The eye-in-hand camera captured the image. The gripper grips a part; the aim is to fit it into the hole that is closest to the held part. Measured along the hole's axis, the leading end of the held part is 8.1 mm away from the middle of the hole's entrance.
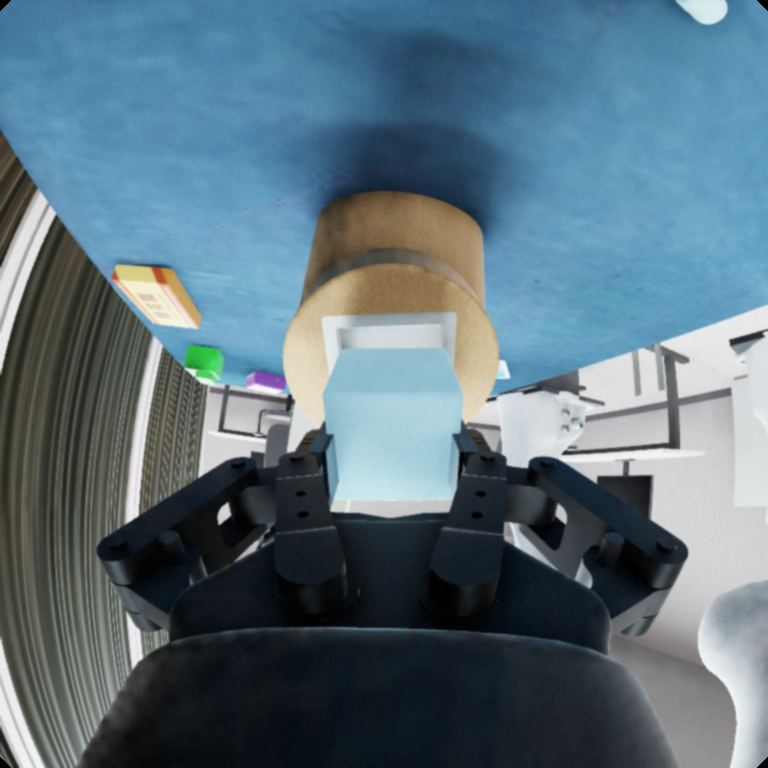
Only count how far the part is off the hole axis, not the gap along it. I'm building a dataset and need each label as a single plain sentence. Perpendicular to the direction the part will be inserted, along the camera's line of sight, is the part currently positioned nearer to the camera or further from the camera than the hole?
It is positioned further from the camera.
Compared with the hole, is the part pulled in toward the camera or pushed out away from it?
Pushed out
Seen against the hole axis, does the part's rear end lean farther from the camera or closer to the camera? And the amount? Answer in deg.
Closer, 10°
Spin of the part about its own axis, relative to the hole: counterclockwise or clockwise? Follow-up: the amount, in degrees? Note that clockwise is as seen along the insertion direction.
Clockwise, 1°
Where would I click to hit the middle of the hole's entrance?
(391, 371)
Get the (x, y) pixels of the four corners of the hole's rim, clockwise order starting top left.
(335, 328), (443, 324), (439, 409), (346, 412)
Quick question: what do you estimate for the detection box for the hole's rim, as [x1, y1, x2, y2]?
[335, 324, 443, 412]
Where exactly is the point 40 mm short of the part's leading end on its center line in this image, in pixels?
(393, 438)
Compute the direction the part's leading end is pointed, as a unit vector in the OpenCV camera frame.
[0.02, -0.40, 0.91]
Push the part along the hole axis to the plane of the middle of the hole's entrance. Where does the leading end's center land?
(393, 386)
